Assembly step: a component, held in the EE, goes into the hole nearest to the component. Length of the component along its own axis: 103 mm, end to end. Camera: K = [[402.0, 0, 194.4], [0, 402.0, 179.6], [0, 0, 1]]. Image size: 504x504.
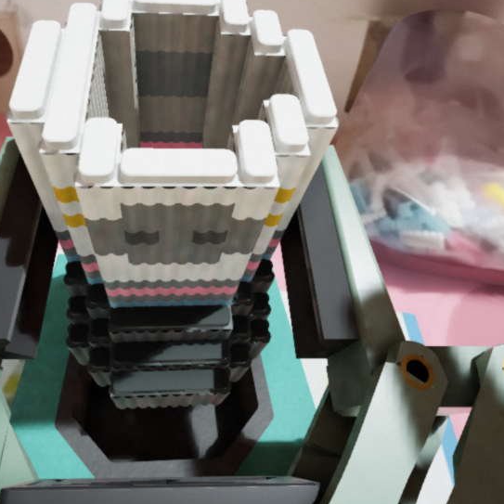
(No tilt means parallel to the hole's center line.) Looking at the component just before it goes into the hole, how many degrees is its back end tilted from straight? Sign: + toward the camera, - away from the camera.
+23°
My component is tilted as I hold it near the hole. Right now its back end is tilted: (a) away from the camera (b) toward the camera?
b
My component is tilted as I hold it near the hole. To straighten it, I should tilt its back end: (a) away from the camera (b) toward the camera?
a
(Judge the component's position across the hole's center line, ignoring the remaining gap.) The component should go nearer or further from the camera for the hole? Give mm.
Nearer, 9 mm.
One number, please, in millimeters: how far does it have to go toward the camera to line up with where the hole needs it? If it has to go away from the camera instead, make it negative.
+9 mm
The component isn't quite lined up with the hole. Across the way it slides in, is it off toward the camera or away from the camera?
away
